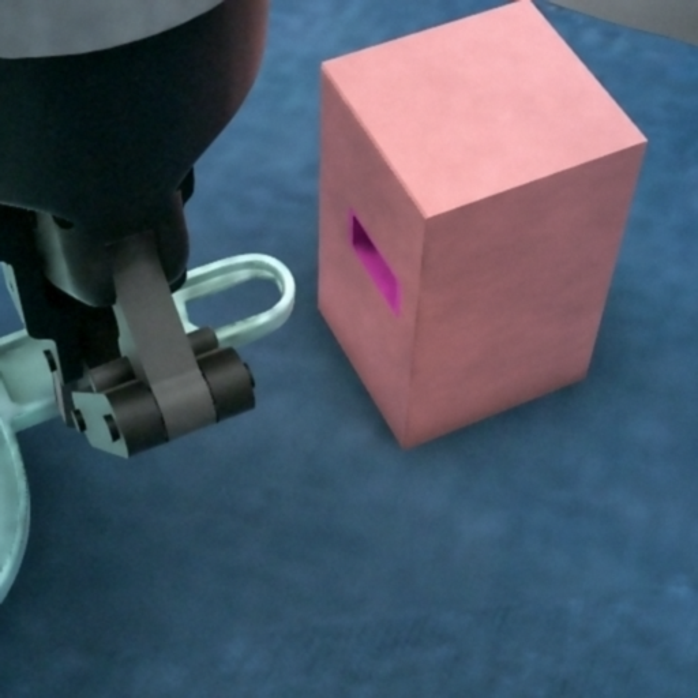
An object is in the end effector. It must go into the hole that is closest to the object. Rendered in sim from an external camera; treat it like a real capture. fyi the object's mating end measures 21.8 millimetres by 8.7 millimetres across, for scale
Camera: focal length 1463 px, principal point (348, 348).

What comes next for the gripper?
Roll the object 12° counterclockwise, as seen from its tail end. Move the object 2.8 mm down in the image and 5.4 mm toward the camera. Then slide it straight in.
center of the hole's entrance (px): (374, 262)
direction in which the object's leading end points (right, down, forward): [0.89, -0.36, 0.27]
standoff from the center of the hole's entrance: 21.0 mm
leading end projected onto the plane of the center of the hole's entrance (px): (364, 254)
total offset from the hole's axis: 6.1 mm
